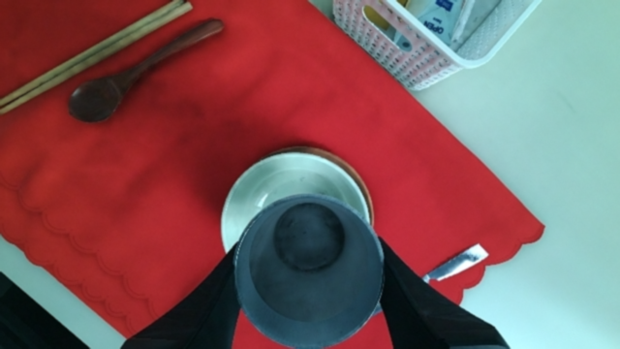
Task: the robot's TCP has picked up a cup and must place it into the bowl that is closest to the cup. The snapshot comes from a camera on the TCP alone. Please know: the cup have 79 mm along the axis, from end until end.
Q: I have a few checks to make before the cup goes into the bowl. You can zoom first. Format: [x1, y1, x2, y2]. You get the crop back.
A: [160, 69, 440, 349]
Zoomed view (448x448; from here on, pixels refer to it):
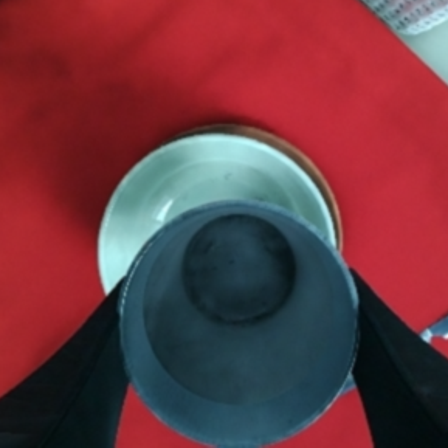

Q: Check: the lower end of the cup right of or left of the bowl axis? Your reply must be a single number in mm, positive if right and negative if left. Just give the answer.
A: +12.3

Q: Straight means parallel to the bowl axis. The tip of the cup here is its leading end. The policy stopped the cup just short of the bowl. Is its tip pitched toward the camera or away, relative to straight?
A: Its tip is pitched away from the camera.

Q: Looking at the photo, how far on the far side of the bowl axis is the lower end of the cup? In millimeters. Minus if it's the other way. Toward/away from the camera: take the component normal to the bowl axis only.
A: +5.3

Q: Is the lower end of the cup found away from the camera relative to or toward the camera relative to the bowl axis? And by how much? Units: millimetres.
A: away, 5.3 mm

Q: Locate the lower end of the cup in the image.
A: (238,268)

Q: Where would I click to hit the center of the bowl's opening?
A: (216,253)

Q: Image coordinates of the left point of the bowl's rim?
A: (103,240)

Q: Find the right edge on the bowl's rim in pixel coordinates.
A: (329,266)

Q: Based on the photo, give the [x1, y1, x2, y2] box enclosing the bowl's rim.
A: [103, 141, 329, 365]

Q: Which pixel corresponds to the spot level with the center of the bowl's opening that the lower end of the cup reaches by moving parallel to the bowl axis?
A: (238,266)

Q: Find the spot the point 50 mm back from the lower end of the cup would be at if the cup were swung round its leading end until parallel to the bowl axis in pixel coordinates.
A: (238,305)
